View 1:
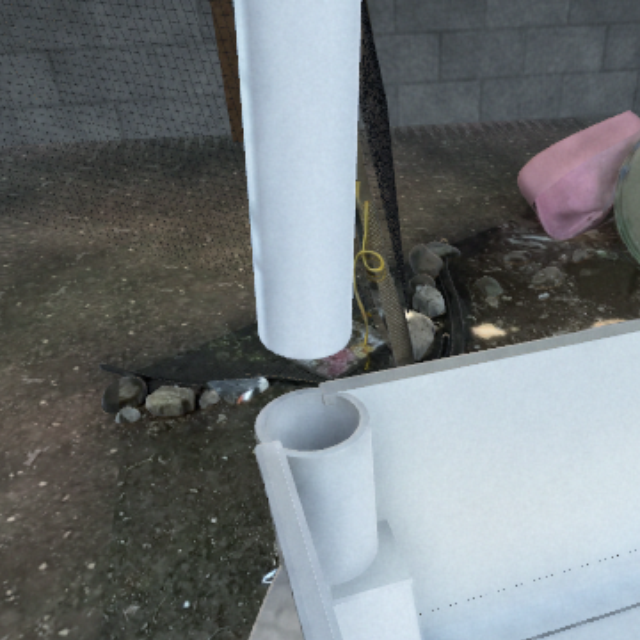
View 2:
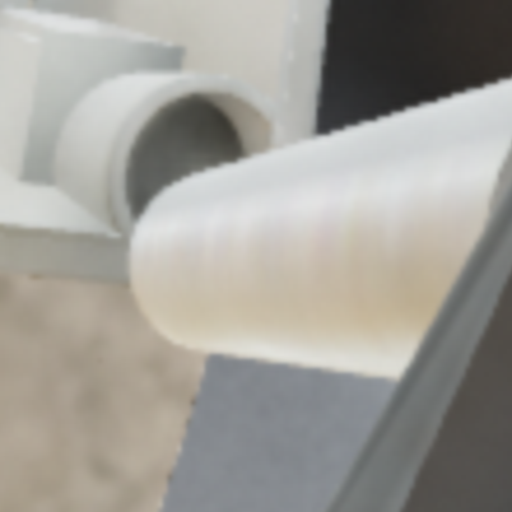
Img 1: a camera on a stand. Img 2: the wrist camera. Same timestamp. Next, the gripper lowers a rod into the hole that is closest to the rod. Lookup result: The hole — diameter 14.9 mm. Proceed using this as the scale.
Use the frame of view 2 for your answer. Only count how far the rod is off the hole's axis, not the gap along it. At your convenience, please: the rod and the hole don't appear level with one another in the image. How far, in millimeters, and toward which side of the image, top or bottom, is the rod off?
Toward the bottom, 6.2 mm

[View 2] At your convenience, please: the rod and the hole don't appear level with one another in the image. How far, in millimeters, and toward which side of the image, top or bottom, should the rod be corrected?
Toward the top, 6.2 mm

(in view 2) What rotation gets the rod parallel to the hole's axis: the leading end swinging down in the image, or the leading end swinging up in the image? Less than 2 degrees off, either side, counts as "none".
up

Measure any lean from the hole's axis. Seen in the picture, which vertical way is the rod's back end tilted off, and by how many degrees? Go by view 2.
Up, 5°

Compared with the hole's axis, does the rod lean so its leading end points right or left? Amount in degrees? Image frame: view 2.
4 degrees right

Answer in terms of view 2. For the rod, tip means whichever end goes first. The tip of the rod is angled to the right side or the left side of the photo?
It is angled to the right side.
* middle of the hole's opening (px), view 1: (312, 419)
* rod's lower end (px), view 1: (305, 333)
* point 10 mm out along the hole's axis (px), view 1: (305, 367)
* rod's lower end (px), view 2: (210, 260)
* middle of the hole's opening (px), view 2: (205, 178)
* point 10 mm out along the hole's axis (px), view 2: (231, 183)
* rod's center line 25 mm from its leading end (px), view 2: (266, 256)
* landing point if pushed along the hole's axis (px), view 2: (180, 250)
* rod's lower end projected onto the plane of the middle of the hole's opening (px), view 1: (313, 396)

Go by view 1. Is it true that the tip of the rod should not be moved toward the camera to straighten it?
No
